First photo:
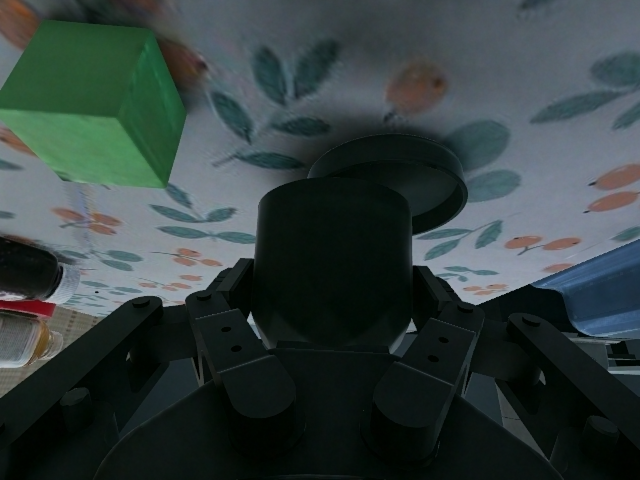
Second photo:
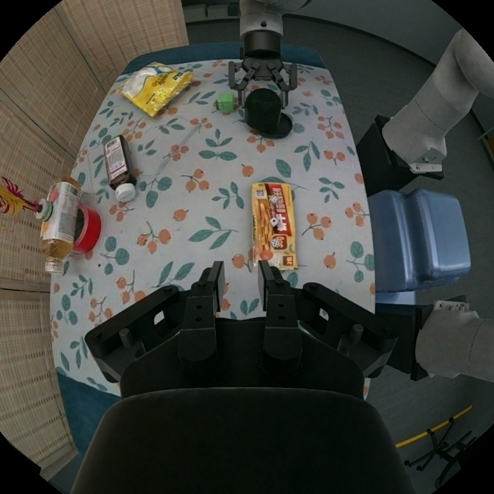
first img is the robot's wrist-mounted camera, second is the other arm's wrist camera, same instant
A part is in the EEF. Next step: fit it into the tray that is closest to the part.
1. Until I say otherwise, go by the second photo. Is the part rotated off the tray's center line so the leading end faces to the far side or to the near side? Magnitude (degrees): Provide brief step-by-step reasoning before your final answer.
If it were straight, the part would be seen about 46° from end-on
It's seen about 44° from end-on
Its back end leans 46 - 44 = 2° to the near side, so its leading end points to the far side
Answer: far side, 2°
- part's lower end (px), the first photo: (333, 218)
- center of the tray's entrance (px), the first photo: (382, 208)
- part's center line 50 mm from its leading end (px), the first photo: (330, 317)
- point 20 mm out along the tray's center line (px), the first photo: (383, 243)
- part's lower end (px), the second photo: (262, 117)
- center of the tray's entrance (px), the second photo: (273, 122)
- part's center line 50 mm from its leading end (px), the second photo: (263, 101)
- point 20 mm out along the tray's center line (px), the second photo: (274, 116)
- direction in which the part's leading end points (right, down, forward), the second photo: [-0.01, 0.16, 0.99]
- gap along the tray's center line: 9.0 mm
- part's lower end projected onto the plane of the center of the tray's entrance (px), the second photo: (261, 120)
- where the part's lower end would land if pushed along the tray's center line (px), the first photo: (334, 202)
